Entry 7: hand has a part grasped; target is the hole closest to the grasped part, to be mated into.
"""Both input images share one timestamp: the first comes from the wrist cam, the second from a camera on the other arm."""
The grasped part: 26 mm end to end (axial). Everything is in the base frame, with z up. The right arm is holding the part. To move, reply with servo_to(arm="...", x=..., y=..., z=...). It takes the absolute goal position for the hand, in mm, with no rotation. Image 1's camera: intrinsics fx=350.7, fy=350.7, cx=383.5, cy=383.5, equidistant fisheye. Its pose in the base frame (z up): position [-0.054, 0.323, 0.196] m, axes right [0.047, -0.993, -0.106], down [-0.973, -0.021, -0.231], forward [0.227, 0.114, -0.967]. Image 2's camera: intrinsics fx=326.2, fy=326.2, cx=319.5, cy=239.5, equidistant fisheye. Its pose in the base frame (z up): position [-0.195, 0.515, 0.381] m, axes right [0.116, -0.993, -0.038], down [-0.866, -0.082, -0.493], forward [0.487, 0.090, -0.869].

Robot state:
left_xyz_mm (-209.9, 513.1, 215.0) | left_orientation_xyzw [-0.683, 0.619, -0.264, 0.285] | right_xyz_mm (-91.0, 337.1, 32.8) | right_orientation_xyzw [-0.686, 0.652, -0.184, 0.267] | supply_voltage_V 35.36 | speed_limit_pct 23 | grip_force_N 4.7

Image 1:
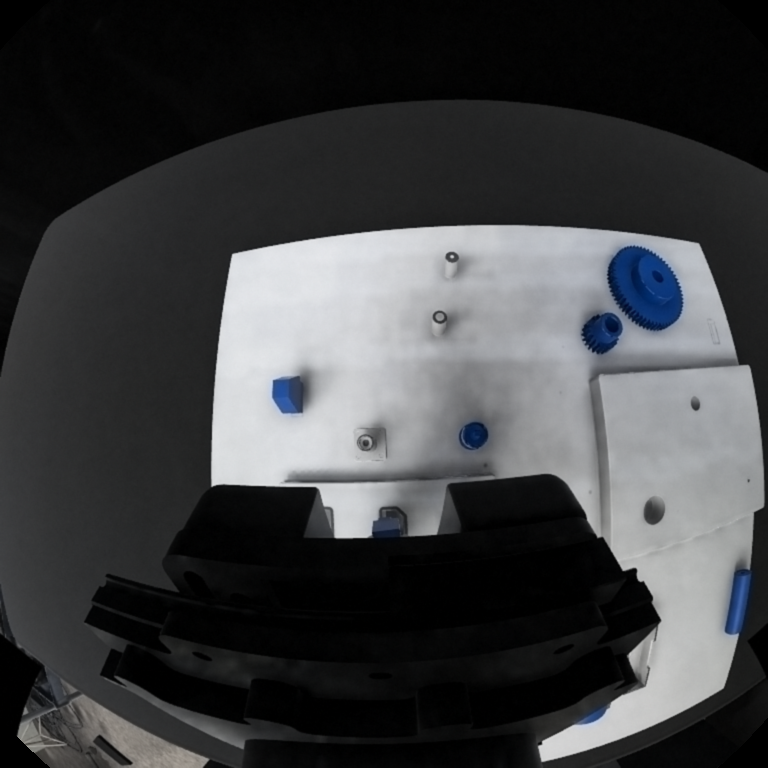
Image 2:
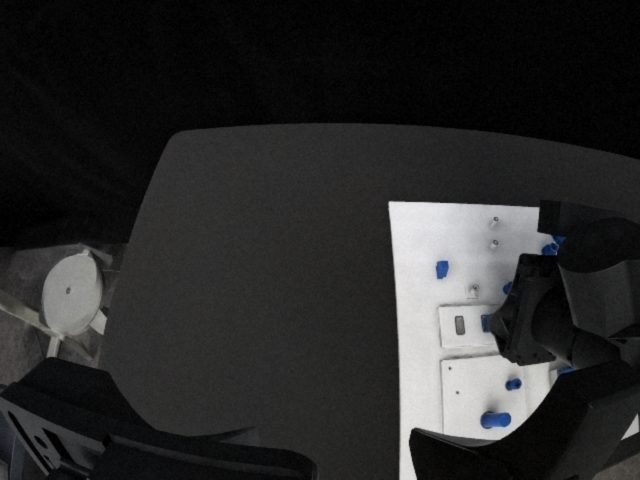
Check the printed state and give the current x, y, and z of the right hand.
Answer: (-91.0, 337.1, 32.8)
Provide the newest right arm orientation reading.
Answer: [-0.686, 0.652, -0.184, 0.267]
